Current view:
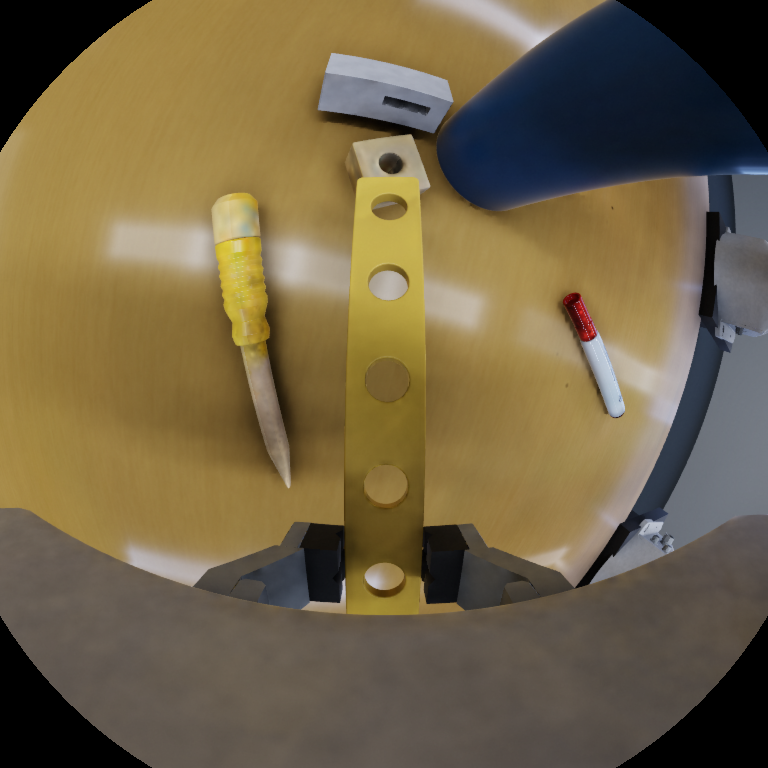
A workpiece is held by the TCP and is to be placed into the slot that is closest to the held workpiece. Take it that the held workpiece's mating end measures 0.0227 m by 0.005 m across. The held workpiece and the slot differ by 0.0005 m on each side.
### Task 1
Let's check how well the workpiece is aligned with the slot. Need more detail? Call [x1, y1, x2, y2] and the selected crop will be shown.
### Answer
[170, 50, 550, 430]
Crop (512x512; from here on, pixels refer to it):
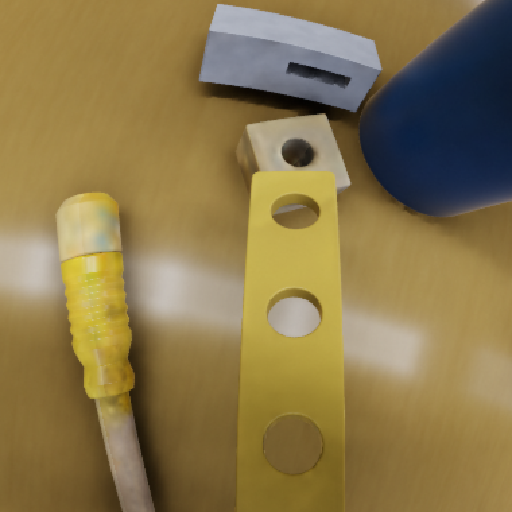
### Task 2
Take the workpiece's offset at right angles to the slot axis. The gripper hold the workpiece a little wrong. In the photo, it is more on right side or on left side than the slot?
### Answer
Left side
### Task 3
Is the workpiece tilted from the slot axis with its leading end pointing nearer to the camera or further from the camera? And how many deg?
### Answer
1° further
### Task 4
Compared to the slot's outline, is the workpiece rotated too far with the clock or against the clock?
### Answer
against
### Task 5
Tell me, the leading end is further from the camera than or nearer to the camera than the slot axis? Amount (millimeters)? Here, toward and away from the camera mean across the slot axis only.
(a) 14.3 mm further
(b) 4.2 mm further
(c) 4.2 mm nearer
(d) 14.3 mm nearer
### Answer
c
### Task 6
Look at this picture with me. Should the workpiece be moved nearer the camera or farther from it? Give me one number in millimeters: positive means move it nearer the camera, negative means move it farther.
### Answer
-4.2 mm
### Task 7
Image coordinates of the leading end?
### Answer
(294,175)
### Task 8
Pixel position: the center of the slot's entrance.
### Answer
(318,75)
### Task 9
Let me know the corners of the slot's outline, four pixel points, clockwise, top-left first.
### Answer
(289,61), (351,78), (345,88), (285,73)
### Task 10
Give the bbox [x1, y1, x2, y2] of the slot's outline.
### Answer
[285, 61, 351, 88]
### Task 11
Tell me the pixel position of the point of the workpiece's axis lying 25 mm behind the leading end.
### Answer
(293,244)
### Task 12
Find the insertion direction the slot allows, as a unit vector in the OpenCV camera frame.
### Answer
[0.00, -0.99, 0.10]
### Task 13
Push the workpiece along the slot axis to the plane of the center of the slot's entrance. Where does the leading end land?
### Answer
(293,67)
